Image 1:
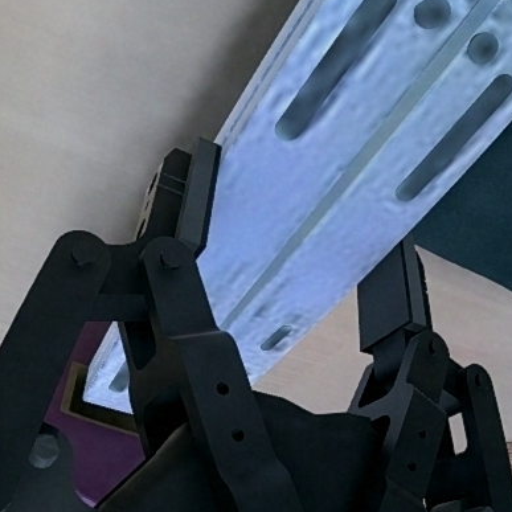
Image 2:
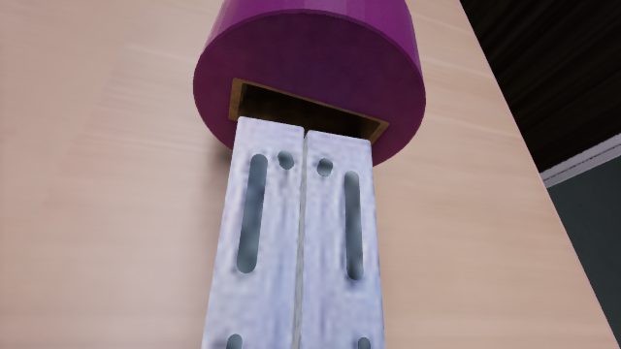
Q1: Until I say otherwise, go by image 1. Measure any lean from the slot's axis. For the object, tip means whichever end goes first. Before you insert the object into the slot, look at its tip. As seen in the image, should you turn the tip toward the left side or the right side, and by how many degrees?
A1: The left side, 4 degrees
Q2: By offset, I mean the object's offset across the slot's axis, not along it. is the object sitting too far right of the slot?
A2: yes
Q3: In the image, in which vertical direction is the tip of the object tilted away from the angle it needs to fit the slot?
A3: Down
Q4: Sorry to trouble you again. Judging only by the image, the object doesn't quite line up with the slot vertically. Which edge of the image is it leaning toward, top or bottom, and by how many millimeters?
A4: Top, 1.8 mm
